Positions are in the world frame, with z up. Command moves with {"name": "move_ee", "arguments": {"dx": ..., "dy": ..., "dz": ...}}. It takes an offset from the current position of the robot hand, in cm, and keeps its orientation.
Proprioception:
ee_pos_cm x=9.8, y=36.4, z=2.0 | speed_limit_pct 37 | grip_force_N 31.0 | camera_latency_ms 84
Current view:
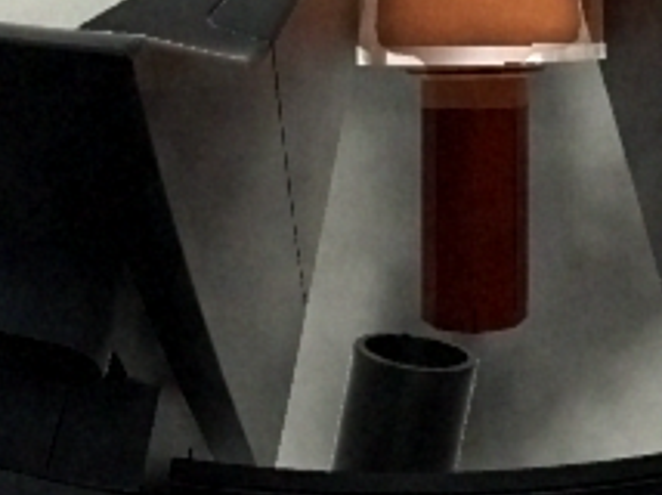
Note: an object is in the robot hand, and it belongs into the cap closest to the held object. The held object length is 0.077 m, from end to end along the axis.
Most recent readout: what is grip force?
31.0 N
